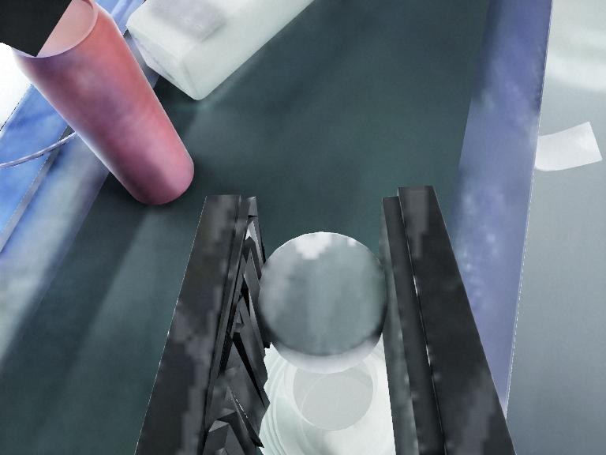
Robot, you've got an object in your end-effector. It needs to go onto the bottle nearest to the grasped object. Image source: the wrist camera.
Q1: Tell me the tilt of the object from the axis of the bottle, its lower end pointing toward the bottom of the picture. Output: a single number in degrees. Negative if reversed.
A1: +7
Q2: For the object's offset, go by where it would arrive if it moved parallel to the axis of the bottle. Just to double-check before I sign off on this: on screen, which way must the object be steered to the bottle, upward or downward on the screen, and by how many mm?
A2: Downward, 11.0 mm
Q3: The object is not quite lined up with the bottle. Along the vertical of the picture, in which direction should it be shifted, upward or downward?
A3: Downward
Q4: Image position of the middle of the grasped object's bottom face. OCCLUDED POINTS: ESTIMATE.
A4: (324, 314)
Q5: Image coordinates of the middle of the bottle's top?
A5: (330, 378)
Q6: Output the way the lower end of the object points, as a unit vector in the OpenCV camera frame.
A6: [0.08, 0.51, 0.86]
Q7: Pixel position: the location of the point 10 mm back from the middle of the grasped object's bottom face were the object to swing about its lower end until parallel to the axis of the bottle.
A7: (322, 301)
